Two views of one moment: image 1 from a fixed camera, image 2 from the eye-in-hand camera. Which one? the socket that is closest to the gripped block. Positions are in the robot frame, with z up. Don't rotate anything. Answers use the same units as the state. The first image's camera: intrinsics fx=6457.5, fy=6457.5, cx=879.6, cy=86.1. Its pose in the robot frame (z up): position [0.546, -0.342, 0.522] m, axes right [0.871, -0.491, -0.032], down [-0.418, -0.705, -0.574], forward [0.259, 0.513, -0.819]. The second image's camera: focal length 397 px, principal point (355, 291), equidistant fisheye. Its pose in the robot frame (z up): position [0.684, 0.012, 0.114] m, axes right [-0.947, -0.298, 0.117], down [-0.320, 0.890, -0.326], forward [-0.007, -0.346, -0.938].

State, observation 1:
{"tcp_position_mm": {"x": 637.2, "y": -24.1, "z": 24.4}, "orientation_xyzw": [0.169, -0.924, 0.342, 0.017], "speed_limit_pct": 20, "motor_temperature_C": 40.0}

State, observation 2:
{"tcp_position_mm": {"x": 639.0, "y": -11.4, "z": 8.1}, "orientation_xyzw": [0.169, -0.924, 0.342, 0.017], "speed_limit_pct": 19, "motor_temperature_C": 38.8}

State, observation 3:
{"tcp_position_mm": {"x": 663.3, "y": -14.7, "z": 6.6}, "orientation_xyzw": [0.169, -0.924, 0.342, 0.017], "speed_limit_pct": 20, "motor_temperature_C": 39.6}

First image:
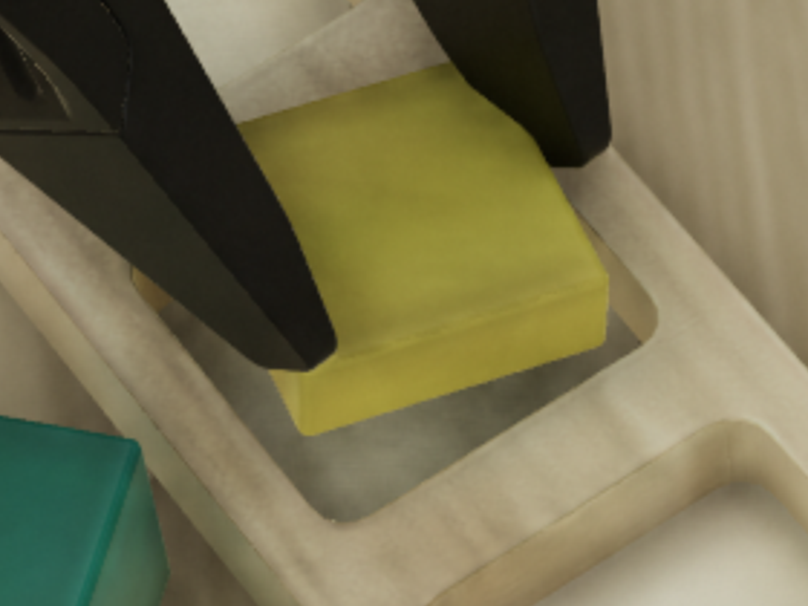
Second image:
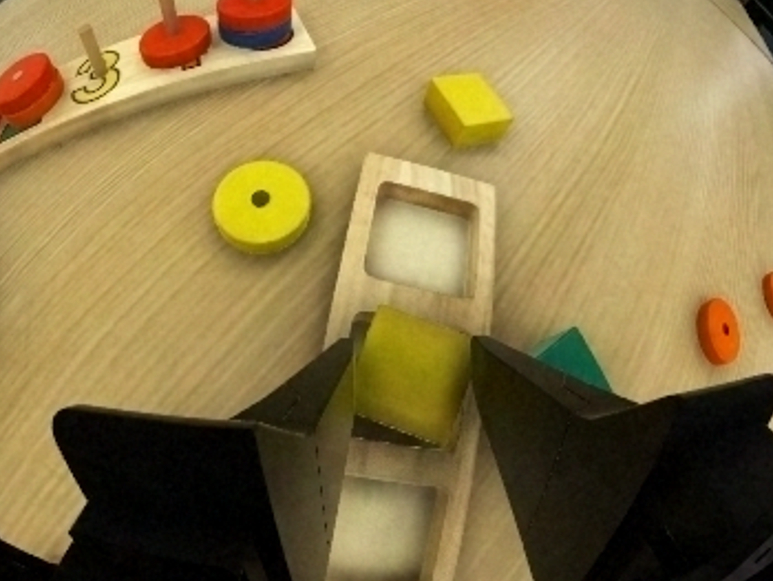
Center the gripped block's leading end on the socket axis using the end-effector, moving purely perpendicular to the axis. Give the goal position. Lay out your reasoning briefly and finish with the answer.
Now at {"x": 663.3, "y": -14.7, "z": 6.6}
Move by {"x": -0.2, "y": 0.7, "z": 0.0}
x: 663.3 - 0.2 = 663.1
y: -14.7 + 0.7 = -14.0
z: 6.6 + 0.0 = 6.6
Answer: {"x": 663.1, "y": -14.0, "z": 6.6}
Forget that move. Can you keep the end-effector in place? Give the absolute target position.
{"x": 663.3, "y": -14.7, "z": 6.6}
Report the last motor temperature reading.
39.6 C
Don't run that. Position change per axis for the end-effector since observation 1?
{"x": 26.1, "y": 9.4, "z": -17.8}
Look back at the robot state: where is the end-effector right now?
{"x": 663.3, "y": -14.7, "z": 6.6}
